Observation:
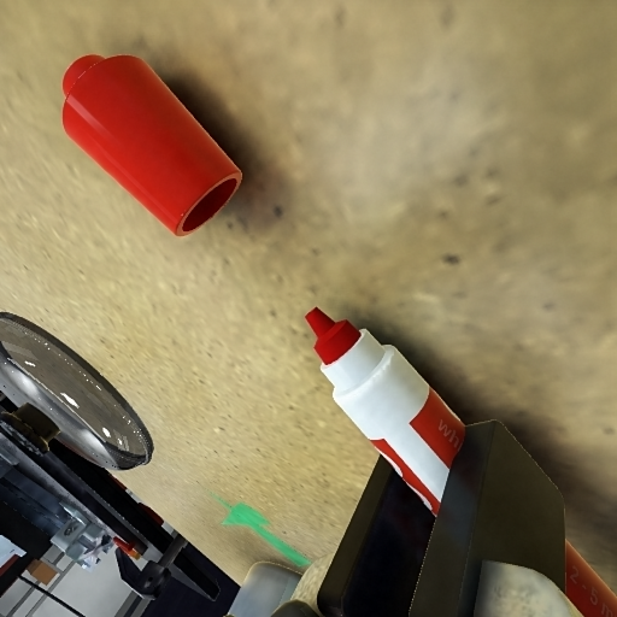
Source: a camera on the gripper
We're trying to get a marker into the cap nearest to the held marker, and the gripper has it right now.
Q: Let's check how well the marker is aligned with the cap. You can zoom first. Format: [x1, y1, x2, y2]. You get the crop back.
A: [110, 90, 460, 440]
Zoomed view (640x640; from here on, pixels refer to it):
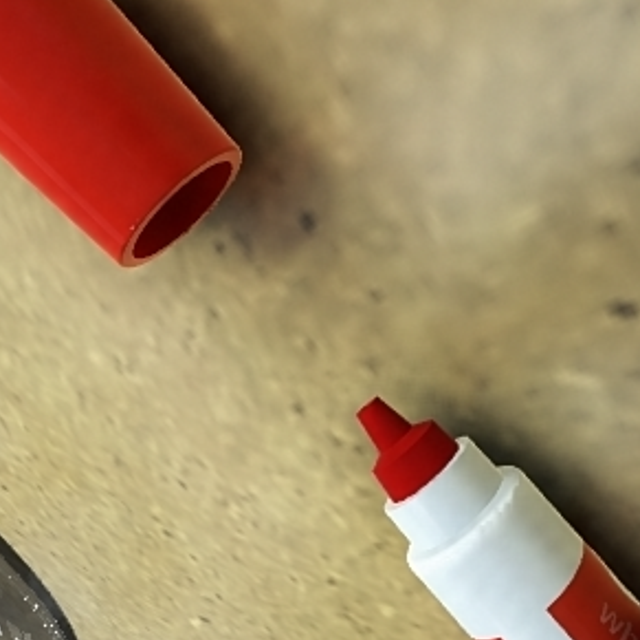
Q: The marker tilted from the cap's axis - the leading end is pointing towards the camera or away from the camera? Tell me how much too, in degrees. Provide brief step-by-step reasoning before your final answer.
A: Leading end at [366, 405]
30 mm back along its center line: [541, 605]
If it were straight, that would be at [541, 586]
The difference has a component of 15.6 px towards the camera
At about 4.99 px/mm, that's 15.6 / 4.99 = 3.1 mm
Its back end leans asin(3.1 / 30) = 6° that way, so its leading end points away from the camera
Answer: 6° away
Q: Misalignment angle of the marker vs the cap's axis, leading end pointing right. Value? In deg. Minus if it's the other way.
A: 3
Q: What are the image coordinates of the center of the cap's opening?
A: [183, 211]
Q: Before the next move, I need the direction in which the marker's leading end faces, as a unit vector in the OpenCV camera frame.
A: [-0.66, -0.75, -0.05]
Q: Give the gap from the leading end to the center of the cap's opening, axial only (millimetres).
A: 27.2
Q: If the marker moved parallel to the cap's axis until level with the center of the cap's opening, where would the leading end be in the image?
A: [185, 219]
